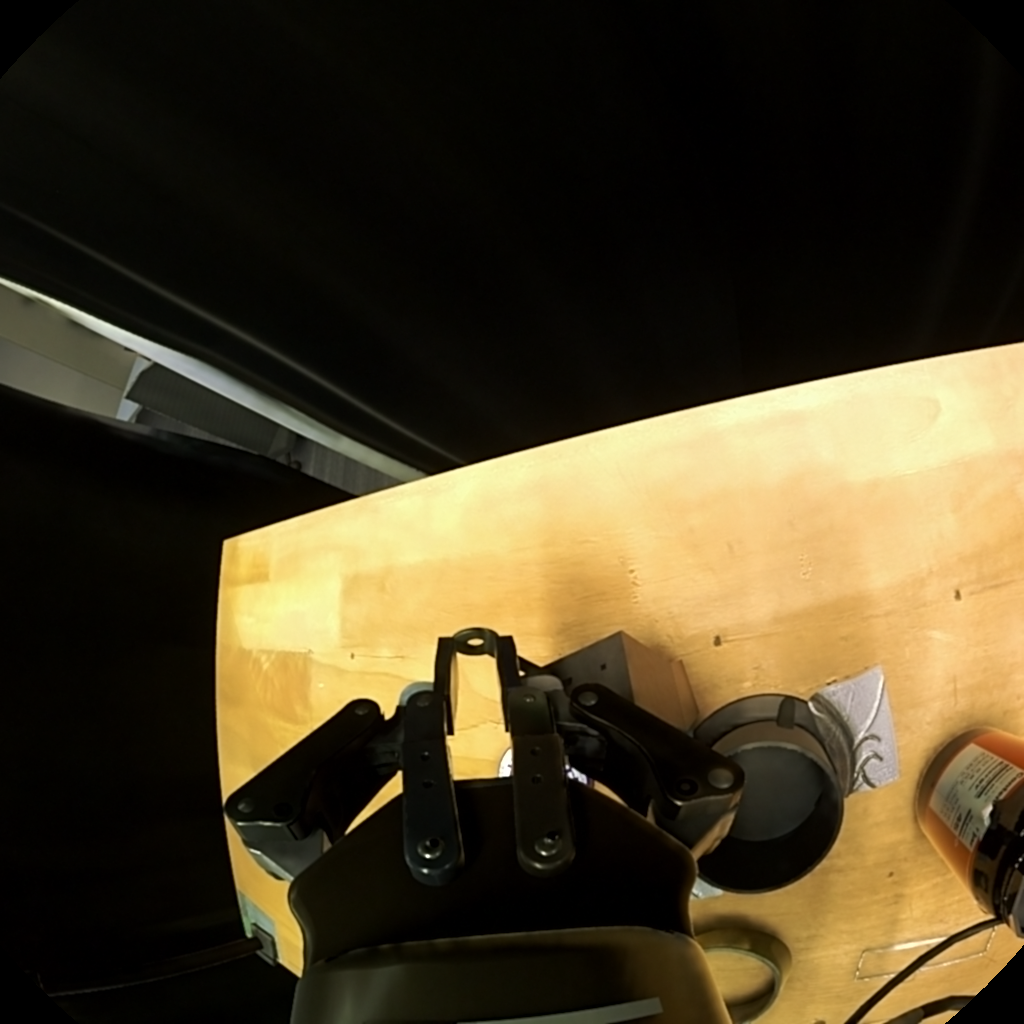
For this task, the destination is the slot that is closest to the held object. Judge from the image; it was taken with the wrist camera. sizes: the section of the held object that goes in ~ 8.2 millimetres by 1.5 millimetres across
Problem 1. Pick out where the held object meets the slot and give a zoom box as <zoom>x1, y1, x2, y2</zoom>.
<zoom>490, 610, 590, 710</zoom>
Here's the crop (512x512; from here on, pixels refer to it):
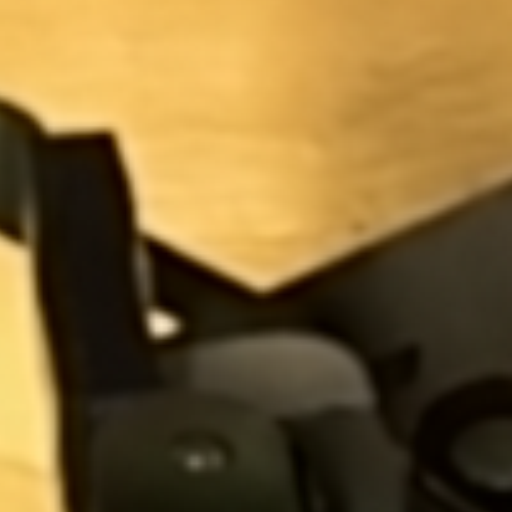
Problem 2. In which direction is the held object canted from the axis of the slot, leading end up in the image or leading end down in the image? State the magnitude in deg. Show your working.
Leading end at (286, 341)
30 mm back along its center line: (55, 231)
If it were straight, that would be at (52, 229)
The difference has a component of 0.0 px down in the image
At about 12.34 px/mm, that's 0.0 / 12.34 = 0.0 mm
Its back end leans asin(0.0 / 30) = 0° that way
Final answer: 0°
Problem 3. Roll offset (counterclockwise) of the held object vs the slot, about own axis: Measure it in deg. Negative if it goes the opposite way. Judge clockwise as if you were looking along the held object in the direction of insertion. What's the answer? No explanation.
4
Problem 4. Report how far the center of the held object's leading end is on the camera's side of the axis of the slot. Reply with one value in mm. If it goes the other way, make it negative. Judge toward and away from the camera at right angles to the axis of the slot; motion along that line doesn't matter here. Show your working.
Leading end at (286, 341), slot at (373, 379)
Gap along the axis ≈ 5.5 mm
Pushed straight in, it lands at (324, 358)
Its miss has a component of 53.2 px away from the camera
Scale that way ≈ 8.29 px/mm
Offset = 53.2 / 8.29 = 6.4 mm
Final answer: -6.4
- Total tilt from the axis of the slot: 1°
